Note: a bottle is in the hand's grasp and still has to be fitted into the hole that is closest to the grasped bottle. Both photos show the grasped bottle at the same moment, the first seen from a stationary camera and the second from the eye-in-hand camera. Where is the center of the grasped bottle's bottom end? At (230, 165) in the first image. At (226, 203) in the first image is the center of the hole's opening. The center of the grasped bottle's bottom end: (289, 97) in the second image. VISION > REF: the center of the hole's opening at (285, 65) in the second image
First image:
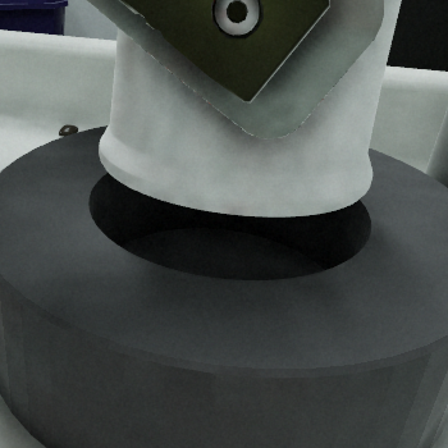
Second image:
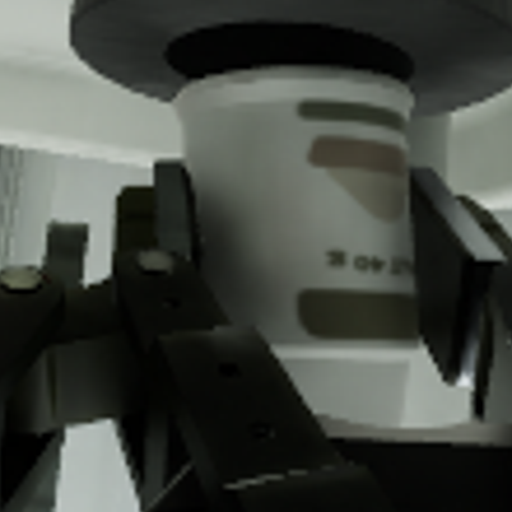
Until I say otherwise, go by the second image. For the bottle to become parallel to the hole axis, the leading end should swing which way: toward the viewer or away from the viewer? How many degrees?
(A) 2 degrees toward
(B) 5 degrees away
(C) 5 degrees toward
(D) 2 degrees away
D

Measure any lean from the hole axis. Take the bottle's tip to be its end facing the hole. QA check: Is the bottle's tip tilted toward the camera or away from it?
The tip is tilted 2° toward the camera.

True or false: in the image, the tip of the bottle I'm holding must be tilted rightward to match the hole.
True

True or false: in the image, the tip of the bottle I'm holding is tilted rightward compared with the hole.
False

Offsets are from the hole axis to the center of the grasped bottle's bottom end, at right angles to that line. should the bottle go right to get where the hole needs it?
no

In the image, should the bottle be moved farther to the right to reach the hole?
No
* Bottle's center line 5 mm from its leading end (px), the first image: (235, 135)
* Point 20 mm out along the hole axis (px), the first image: (241, 84)
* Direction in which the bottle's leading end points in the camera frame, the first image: [-0.06, 0.89, 0.46]
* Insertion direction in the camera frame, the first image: [-0.02, 0.84, 0.54]
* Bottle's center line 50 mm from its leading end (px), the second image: (301, 382)
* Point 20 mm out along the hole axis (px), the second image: (279, 169)
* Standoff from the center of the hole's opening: 6.3 mm
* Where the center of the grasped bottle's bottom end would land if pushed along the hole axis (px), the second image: (291, 66)
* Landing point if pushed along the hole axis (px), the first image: (226, 200)
